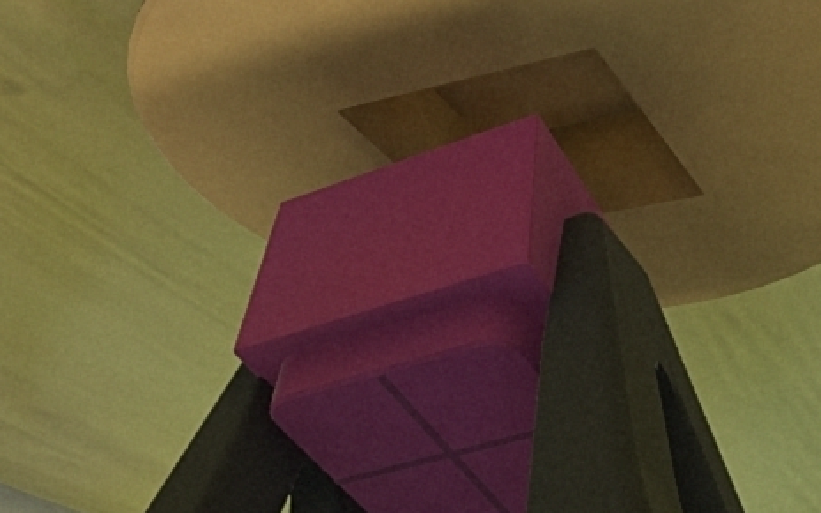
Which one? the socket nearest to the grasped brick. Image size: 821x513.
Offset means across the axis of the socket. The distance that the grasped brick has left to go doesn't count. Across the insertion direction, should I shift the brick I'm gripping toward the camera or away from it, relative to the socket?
I should shift it toward the camera.

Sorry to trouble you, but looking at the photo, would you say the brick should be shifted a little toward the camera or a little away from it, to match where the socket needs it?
toward

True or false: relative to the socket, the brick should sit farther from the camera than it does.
False

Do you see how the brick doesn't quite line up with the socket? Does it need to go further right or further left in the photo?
It needs to go further right.

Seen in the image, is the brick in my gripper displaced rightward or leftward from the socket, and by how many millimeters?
Leftward, 4.9 mm

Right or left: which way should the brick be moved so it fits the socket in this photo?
right

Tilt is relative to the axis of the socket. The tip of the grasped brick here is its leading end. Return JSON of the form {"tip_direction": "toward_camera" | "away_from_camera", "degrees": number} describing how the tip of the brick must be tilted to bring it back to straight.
{"tip_direction": "toward_camera", "degrees": 15}
